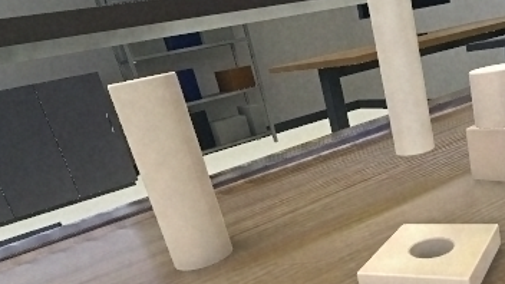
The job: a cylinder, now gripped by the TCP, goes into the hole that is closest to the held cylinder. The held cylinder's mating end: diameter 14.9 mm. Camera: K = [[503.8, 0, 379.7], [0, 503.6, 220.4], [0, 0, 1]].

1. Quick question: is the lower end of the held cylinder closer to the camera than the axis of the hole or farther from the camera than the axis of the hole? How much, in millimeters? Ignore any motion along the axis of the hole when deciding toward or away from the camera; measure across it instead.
farther, 11.4 mm
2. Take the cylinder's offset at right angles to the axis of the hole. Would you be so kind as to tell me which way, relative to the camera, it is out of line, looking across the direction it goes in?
Away from the camera
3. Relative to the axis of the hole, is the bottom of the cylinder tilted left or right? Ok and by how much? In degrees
0°
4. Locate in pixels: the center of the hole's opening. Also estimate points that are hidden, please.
(431, 247)
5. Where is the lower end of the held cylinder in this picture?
(415, 150)
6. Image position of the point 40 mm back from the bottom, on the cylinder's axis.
(396, 41)
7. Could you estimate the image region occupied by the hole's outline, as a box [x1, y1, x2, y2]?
[409, 237, 453, 257]
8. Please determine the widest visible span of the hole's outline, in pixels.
44 px
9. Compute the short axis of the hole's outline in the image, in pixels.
19 px
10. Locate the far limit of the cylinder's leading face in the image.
(414, 146)
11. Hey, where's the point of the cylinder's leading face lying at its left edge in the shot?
(396, 154)
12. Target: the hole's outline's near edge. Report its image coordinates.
(433, 257)
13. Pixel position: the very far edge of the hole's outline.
(430, 238)
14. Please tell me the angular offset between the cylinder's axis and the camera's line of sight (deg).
77°
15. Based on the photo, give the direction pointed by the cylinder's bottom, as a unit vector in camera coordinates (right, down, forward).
[0.20, 0.92, 0.34]
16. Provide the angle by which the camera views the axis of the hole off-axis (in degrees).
65°
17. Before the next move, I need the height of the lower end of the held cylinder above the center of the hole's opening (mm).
35.9 mm
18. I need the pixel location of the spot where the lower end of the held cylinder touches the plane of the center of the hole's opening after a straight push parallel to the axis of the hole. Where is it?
(429, 235)
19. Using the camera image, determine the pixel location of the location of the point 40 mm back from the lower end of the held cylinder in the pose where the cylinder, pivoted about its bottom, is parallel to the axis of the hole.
(397, 41)
